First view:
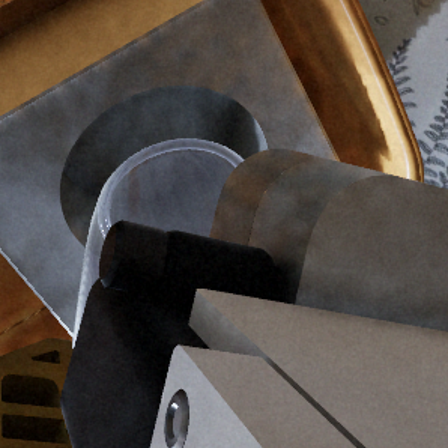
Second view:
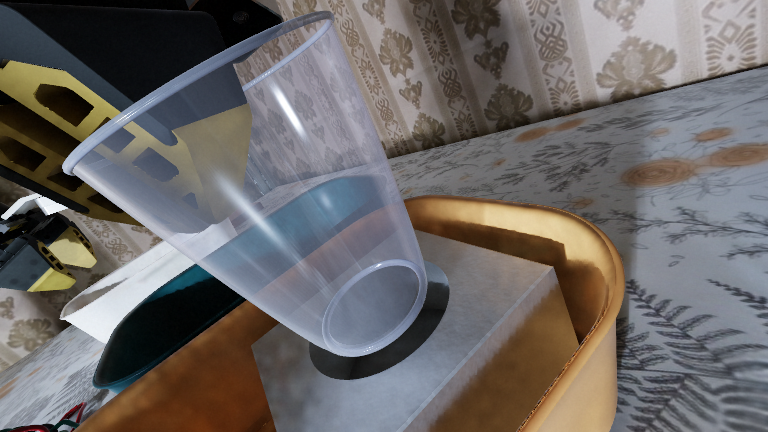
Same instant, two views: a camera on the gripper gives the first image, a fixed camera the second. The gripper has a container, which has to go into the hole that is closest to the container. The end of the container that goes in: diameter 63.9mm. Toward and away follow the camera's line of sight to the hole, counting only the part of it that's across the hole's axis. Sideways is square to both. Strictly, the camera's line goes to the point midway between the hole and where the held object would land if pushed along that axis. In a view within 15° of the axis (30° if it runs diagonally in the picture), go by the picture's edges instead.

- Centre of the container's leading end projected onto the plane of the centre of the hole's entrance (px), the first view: [173, 192]
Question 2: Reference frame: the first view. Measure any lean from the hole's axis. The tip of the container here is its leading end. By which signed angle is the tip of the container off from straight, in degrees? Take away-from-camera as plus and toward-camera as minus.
-3°
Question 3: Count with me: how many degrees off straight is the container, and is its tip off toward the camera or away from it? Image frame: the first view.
3 degrees, toward the camera.
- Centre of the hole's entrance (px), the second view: [376, 309]
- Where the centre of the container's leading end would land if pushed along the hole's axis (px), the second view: [380, 313]
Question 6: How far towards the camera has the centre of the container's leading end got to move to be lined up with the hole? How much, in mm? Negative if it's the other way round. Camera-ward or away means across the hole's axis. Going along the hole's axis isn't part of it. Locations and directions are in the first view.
5
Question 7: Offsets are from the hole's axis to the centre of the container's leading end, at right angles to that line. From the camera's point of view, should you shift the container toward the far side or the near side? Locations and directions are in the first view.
The near side
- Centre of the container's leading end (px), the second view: [374, 304]
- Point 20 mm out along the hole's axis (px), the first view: [183, 220]
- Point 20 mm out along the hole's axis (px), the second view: [354, 274]
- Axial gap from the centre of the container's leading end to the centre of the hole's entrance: 6 mm
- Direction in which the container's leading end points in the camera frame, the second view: [0.48, 0.77, 0.42]
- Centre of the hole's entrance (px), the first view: [168, 181]
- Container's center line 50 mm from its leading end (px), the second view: [304, 211]
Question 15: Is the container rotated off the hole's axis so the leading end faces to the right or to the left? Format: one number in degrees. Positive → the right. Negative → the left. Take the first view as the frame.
4
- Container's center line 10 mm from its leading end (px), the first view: [183, 225]
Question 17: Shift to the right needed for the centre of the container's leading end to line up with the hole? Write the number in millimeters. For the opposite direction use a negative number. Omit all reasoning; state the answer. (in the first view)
0
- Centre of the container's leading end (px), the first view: [177, 203]
